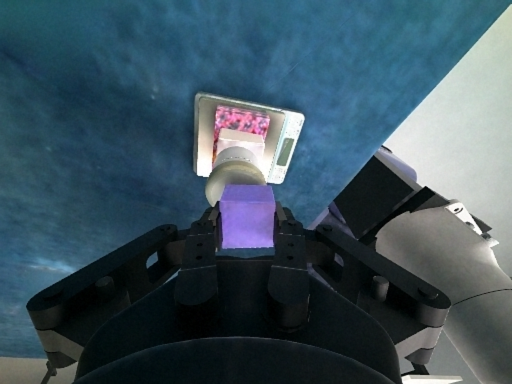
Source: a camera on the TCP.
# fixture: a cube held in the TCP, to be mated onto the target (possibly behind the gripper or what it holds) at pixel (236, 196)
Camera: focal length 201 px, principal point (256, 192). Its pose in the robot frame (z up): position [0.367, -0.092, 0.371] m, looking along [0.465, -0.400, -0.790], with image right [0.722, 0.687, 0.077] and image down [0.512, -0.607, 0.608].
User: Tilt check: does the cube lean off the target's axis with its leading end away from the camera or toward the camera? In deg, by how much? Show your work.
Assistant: Leading end at (248, 204)
30 mm back along its center line: (248, 222)
If it were straight, that would be at (250, 231)
The difference has a component of 7.5 px toward the camera
At about 0.96 px/mm, that's 7.5 / 0.96 = 7.8 mm
Its tail end leans asin(7.8 / 30) = 15° that way, so its leading end points away from the camera
So: away, 15°
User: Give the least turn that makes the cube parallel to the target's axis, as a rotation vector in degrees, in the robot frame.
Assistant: [9, 13, 0]
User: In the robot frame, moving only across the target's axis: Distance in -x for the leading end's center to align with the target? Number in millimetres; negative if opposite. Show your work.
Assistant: Move right ≈ -10.0 mm, along [0.73, 0.68, 0.00]
Move away from the camera ≈ -0.6 mm, along [0.68, -0.73, 0.00]
x: -10.0 × 0.73 + -0.6 × 0.68 = -7.7 mm
So: +7.7
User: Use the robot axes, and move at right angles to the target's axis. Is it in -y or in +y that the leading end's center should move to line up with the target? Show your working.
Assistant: Move right ≈ -10.0 mm, along [0.73, 0.68, 0.00]
Move away from the camera ≈ -0.6 mm, along [0.68, -0.73, 0.00]
y: -10.0 × 0.68 + -0.6 × -0.73 = -6.4 mm
So: -y
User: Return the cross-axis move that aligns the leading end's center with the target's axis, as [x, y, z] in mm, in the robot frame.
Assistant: [-7.7, -6.4, 0.0]
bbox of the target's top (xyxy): [207, 172, 264, 216]
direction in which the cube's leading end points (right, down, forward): [-0.02, -0.38, 0.92]
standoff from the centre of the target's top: 10.5 mm
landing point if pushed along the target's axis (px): (248, 196)
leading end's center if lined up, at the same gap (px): (236, 203)
